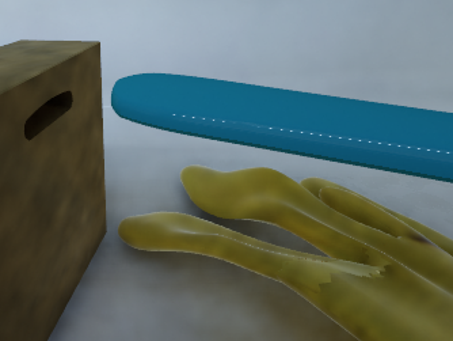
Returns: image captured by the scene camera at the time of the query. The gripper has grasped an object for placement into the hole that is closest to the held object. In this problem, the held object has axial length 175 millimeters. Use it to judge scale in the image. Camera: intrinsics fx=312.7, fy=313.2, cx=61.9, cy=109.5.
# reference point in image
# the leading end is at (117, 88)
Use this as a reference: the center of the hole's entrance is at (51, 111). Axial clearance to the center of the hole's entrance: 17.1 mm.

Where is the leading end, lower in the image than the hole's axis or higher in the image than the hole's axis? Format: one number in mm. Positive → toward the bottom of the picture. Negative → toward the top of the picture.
-8

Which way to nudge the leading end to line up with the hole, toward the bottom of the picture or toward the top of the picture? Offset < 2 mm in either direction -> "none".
Down

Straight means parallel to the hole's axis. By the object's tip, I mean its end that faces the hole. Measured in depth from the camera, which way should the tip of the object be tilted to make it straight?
Toward the camera

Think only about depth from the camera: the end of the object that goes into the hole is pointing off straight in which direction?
Away from the camera

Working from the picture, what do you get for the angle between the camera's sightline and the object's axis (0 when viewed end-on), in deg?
64

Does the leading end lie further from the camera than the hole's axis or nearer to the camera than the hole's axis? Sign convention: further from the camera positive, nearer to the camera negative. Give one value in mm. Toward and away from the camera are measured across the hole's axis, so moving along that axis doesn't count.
1

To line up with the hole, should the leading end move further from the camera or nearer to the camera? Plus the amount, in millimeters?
1 mm nearer

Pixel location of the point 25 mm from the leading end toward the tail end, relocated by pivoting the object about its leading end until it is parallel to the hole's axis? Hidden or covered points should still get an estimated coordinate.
(237, 99)

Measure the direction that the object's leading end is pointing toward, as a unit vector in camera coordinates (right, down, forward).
[-0.79, -0.17, 0.58]

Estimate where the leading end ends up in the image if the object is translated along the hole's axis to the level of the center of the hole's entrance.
(55, 82)

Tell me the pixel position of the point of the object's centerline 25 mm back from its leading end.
(234, 105)

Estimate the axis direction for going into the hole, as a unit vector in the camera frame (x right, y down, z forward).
[-0.87, -0.12, 0.47]
